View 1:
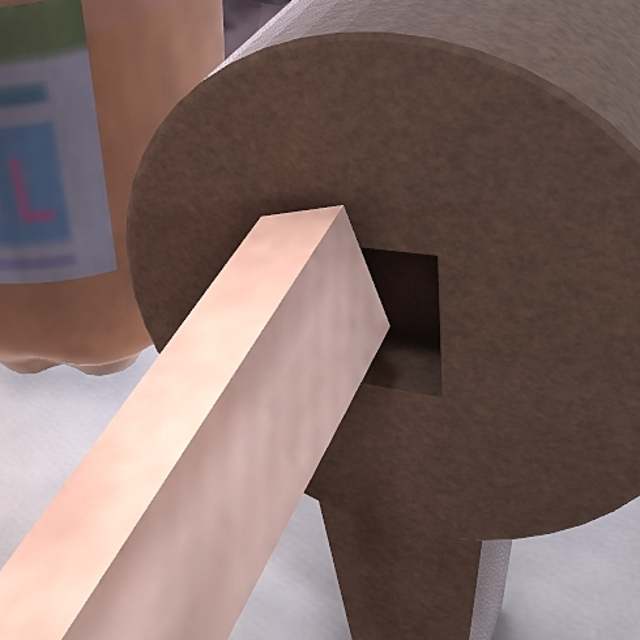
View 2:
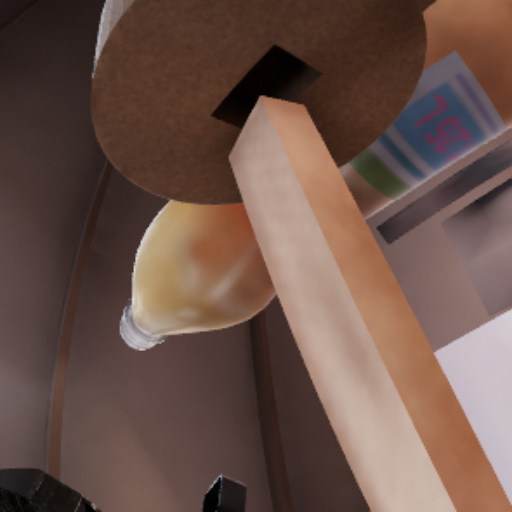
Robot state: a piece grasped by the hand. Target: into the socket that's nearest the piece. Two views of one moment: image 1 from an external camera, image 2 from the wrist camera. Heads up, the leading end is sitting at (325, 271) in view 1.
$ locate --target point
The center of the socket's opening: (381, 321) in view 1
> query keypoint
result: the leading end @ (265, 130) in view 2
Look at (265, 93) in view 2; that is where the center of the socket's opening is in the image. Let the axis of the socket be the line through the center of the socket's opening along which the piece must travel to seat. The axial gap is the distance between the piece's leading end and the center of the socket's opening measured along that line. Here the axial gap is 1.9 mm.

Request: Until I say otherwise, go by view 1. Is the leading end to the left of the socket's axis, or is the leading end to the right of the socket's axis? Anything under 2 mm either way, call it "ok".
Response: left
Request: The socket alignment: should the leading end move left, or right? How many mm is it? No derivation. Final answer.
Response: 10 mm right
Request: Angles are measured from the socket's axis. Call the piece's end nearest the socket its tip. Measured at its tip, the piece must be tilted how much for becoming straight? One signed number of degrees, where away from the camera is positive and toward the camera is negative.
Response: +3°
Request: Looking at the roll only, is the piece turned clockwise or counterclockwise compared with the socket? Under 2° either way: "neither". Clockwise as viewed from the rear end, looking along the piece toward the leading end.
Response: counterclockwise
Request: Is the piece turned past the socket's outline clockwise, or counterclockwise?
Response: counterclockwise
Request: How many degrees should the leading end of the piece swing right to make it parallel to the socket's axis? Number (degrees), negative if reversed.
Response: 2
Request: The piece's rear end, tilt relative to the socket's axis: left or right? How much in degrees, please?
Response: 2° right
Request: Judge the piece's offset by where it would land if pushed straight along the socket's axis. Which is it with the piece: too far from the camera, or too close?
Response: Too close to the camera, 4 mm.
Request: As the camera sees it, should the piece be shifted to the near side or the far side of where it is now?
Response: the far side
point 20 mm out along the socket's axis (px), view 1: (328, 412)
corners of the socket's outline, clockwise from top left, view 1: (319, 242), (437, 255), (442, 397), (333, 378)
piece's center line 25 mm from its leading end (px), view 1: (249, 394)
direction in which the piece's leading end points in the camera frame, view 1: [0.48, -0.60, 0.65]
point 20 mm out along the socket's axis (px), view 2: (285, 147)
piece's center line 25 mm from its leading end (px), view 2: (294, 198)
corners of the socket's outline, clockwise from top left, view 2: (274, 44), (322, 73), (259, 136), (210, 116)
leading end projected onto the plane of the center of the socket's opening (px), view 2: (263, 126)
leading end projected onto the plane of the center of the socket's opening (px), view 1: (331, 264)
